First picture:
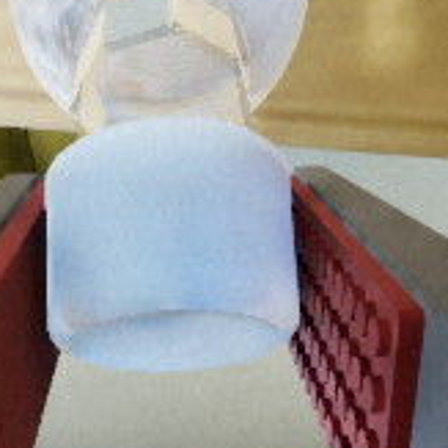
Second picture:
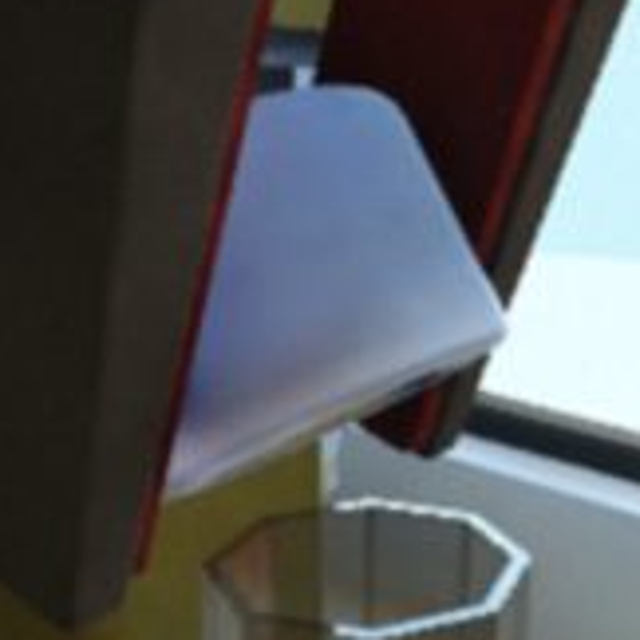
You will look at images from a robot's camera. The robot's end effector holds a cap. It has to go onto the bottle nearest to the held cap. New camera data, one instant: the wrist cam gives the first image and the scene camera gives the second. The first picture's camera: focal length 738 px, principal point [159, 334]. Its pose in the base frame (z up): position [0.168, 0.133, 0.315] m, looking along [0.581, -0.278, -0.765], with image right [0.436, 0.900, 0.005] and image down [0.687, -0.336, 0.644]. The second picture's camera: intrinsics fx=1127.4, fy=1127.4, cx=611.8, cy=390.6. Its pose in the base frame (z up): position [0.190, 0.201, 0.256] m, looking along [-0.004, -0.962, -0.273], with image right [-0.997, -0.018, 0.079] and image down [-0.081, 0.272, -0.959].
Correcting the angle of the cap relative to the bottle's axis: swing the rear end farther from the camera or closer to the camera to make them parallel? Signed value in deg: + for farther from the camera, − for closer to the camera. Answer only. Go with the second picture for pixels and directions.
-20.5
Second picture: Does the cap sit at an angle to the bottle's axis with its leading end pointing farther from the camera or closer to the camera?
Closer
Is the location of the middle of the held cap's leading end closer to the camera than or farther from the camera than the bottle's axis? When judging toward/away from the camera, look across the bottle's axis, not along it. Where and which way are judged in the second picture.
Farther
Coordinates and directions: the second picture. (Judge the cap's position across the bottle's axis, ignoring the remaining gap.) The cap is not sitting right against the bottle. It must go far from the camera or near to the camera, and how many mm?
Near to the camera, by 1.8 mm.
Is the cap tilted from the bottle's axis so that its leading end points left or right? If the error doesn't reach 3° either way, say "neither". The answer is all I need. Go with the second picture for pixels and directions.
Right
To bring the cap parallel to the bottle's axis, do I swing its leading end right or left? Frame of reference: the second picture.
Left
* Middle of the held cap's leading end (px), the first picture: [166, 180]
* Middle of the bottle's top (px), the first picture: [163, 120]
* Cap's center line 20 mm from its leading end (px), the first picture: [173, 324]
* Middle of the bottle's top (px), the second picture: [370, 559]
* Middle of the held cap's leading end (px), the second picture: [338, 422]
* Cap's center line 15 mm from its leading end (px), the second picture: [256, 254]
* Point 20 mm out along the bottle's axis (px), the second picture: [376, 323]
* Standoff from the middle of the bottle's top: 11.3 mm
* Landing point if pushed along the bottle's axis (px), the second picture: [336, 550]
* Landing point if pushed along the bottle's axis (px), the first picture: [165, 142]
